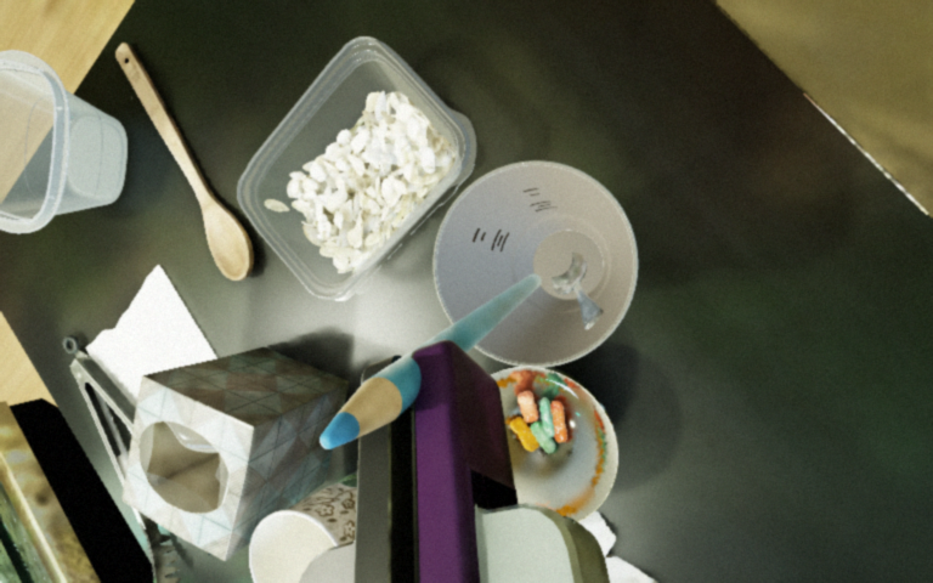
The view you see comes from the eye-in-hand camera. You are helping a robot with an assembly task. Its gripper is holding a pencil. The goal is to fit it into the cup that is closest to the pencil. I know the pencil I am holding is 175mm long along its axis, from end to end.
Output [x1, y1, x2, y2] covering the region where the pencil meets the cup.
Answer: [300, 40, 750, 490]
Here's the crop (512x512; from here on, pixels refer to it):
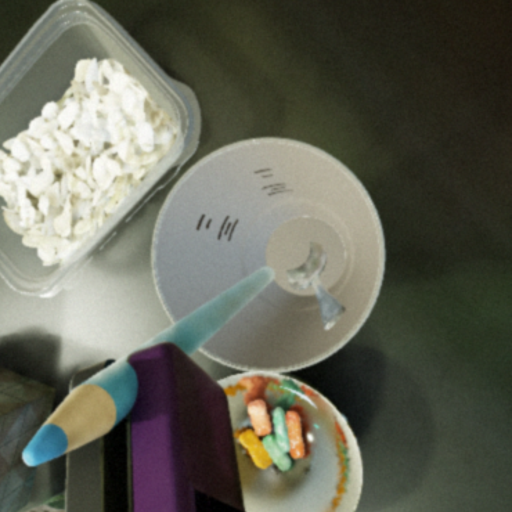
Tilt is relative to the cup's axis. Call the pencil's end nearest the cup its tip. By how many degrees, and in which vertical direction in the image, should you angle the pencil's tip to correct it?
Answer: 4° down
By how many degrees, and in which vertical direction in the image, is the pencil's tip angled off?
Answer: 4° up
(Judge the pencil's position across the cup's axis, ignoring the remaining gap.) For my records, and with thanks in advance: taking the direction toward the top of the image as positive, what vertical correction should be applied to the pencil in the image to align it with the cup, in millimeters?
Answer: +7.0 mm
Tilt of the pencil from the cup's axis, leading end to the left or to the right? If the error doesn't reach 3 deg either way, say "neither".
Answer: neither
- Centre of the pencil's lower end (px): (266, 274)
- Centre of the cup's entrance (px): (260, 257)
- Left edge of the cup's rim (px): (154, 256)
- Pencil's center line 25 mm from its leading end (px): (257, 281)
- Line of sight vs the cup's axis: 11 deg
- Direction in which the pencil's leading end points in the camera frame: [0.27, -0.13, 0.95]
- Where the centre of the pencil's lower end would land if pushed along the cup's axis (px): (268, 274)
